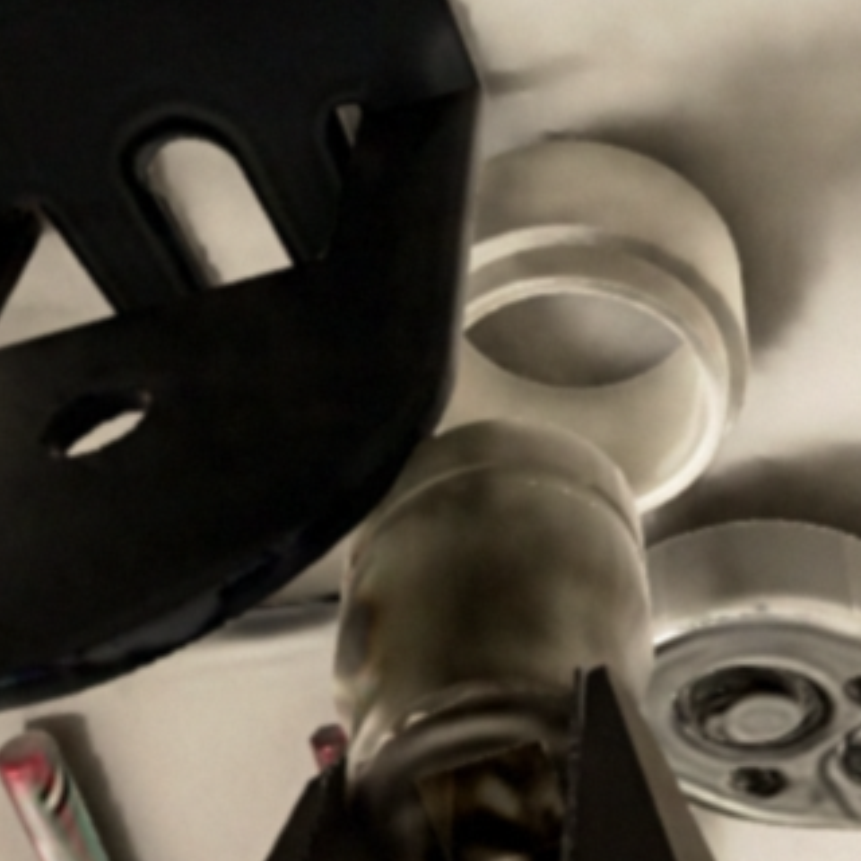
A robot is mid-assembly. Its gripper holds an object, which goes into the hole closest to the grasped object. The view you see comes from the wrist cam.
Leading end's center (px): (495, 549)
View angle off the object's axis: 39°

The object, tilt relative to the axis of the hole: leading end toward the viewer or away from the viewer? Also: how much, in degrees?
0°
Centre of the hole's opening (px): (571, 407)
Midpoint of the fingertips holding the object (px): (488, 727)

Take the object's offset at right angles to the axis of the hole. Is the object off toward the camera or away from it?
toward
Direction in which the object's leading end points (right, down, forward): [-0.07, -0.67, 0.74]
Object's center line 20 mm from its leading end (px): (506, 788)
